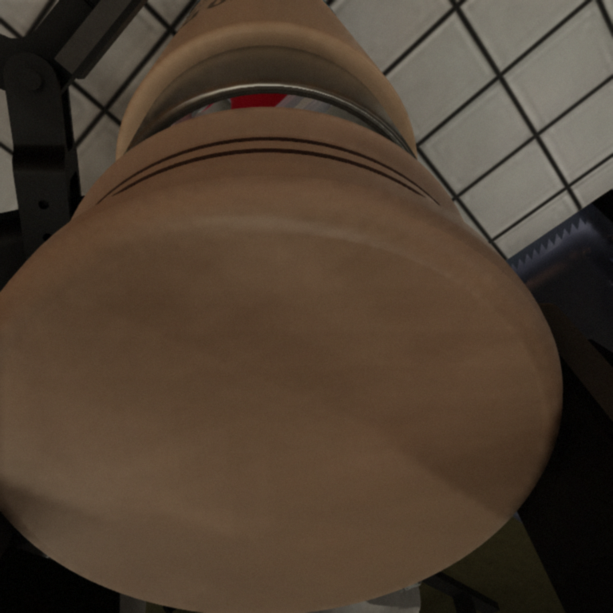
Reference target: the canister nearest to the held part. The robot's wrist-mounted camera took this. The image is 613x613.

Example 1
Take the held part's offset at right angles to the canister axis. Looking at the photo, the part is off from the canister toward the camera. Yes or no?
No
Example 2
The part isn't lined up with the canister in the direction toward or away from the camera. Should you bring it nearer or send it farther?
Nearer
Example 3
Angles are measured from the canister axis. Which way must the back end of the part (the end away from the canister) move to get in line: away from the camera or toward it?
Away from the camera
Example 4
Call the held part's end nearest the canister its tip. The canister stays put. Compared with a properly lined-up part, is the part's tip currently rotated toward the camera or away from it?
The tip is rotated 4.9° away from the camera.
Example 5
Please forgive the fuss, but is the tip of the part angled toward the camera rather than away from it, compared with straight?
No
